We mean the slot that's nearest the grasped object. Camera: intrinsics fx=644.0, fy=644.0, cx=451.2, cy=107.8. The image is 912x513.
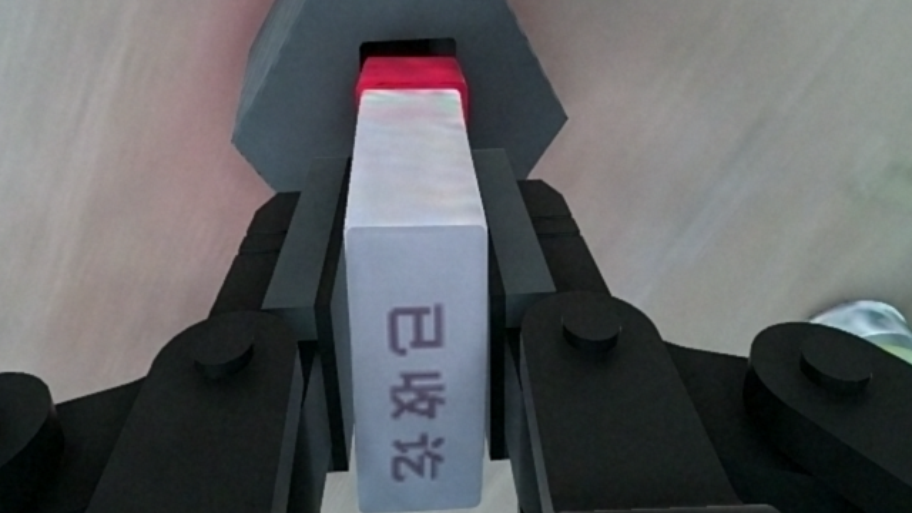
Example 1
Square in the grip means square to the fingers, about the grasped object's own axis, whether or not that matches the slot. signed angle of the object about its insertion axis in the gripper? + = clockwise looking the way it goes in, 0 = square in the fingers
+2.4°

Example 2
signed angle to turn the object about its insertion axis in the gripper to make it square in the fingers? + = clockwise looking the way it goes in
-2.4°

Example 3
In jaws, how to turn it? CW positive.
-2.4°

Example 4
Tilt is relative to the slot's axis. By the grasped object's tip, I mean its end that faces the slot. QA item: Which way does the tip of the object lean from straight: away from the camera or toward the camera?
The tip leans 12.2° away from the camera.

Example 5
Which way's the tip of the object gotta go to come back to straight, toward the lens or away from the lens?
Toward

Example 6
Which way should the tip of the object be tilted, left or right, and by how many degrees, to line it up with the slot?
Left, 5.1 degrees

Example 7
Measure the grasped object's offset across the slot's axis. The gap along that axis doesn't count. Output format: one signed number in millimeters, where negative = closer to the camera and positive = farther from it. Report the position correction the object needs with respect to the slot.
-1.9

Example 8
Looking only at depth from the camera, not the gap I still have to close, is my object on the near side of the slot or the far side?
It's on the far side.
